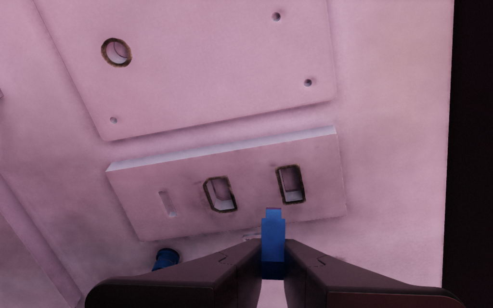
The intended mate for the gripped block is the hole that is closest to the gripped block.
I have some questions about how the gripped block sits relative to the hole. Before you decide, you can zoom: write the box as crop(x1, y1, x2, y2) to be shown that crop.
crop(220, 130, 370, 280)
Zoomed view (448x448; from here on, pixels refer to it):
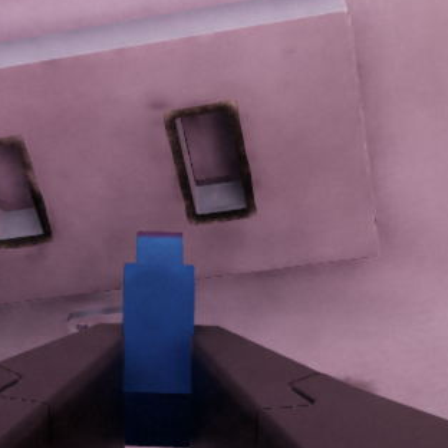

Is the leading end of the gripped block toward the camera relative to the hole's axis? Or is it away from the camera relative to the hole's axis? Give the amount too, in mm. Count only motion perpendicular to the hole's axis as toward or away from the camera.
away, 1.0 mm

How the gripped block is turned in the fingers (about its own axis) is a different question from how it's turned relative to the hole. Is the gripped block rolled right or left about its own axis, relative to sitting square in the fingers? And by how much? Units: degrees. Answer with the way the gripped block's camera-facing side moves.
right, 0.4 deg

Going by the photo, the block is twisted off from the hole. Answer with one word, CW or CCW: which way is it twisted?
CW

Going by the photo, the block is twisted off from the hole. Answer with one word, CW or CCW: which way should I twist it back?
CCW

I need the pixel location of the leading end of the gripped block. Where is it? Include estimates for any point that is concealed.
(159, 281)

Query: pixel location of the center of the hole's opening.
(211, 165)

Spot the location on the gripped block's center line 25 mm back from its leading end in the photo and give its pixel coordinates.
(157, 411)

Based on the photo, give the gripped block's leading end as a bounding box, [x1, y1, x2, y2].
[137, 231, 182, 329]

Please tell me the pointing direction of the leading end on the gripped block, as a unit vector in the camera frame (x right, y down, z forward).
[0.08, -0.50, 0.86]

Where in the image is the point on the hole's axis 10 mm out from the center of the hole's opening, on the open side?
(213, 202)

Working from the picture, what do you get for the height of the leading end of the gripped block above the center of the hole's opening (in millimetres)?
27.1 mm

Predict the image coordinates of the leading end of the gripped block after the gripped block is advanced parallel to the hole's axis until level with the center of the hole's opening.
(160, 171)

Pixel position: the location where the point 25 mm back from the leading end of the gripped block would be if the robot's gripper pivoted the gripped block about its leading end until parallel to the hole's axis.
(158, 415)
